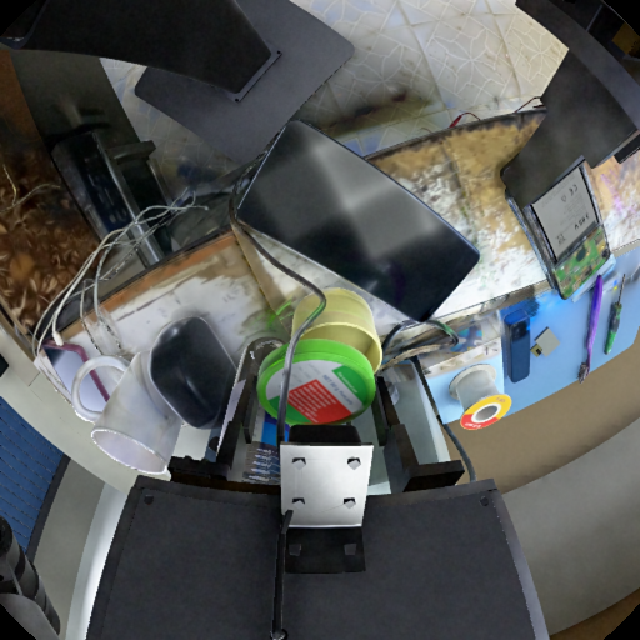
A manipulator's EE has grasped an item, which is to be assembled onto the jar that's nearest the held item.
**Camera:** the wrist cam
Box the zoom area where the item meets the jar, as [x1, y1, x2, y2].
[140, 280, 390, 530]
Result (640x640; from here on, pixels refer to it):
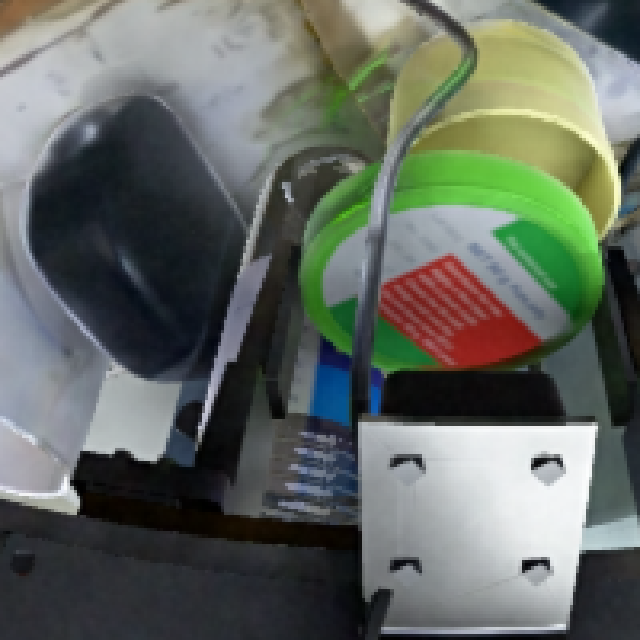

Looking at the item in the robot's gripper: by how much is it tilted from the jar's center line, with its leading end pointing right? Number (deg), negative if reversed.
-1

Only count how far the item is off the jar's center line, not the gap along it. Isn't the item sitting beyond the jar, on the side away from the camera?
No

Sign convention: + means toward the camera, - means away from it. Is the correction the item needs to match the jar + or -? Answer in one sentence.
The correction is -.

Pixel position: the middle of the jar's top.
[500, 206]

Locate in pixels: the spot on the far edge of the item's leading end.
[455, 345]

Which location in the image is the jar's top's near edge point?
[500, 108]

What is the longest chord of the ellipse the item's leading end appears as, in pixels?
295 px

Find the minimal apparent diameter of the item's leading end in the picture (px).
196 px

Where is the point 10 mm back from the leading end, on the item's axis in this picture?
[450, 293]

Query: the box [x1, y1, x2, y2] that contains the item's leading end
[302, 149, 598, 345]

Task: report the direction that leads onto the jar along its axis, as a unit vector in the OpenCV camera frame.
[0.00, -0.60, 0.80]

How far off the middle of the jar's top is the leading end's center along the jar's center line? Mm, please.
22.9 mm

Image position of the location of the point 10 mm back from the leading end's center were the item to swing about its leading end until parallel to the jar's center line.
[450, 293]

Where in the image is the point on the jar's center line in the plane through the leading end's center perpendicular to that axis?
[503, 271]

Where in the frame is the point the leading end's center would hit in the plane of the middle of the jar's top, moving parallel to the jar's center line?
[451, 196]
